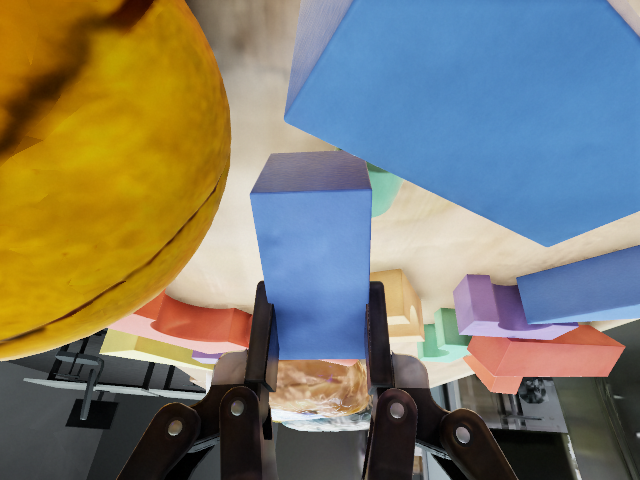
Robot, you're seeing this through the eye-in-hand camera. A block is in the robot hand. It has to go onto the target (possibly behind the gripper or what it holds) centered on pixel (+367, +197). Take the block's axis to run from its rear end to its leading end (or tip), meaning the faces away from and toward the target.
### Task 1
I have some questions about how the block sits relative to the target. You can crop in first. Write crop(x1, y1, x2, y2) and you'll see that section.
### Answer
crop(220, 150, 500, 430)
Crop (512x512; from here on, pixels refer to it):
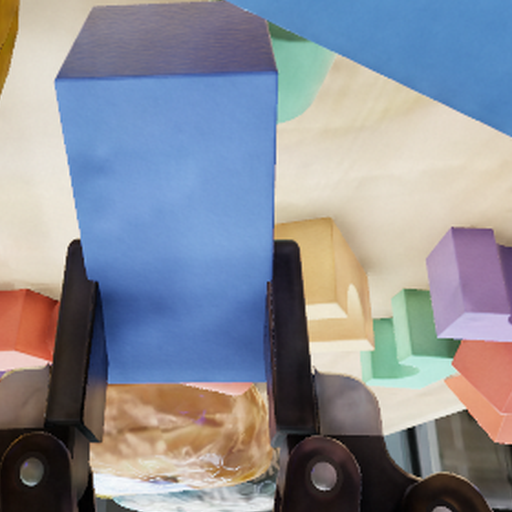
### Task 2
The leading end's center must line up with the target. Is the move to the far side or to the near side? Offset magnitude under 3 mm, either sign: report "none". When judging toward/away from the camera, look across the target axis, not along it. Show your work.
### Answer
Leading end at [185, 152], target at [270, 87]
Gap along the axis ≈ 21.9 mm
Pushed straight on, it lands at [190, 81]
Its miss has a component of 5.3 px to the near side
Scale that way ≈ 2.36 px/mm
Offset = 5.3 / 2.36 = 2.2 mm
Answer: none
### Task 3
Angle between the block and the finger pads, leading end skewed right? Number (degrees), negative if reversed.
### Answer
0
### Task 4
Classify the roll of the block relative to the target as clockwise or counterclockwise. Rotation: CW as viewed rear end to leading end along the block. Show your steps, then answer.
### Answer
Across its leading end, its midline runs from [111, 154] to [260, 150]
Matched to the target, that would run from [110, 143] to [259, 161]
So it's rolled about 10° counterclockwise
Answer: Counterclockwise
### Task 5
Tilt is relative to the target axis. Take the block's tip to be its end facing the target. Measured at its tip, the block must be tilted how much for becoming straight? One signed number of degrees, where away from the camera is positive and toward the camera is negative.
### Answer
-27°
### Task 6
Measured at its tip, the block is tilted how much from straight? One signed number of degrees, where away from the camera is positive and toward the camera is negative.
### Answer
+27°
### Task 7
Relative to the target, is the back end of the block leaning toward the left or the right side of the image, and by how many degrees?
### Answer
Toward the right side, 2 degrees
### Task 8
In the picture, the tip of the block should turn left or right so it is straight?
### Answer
right
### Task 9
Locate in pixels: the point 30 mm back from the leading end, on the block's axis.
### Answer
[180, 228]
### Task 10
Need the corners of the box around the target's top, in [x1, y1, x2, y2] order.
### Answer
[238, 42, 310, 126]
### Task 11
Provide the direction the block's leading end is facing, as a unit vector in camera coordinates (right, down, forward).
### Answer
[0.04, -0.53, 0.85]
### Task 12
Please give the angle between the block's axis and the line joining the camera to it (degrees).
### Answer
31°
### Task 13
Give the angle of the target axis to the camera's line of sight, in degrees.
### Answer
52°
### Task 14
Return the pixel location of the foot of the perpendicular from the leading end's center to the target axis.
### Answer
[271, 159]
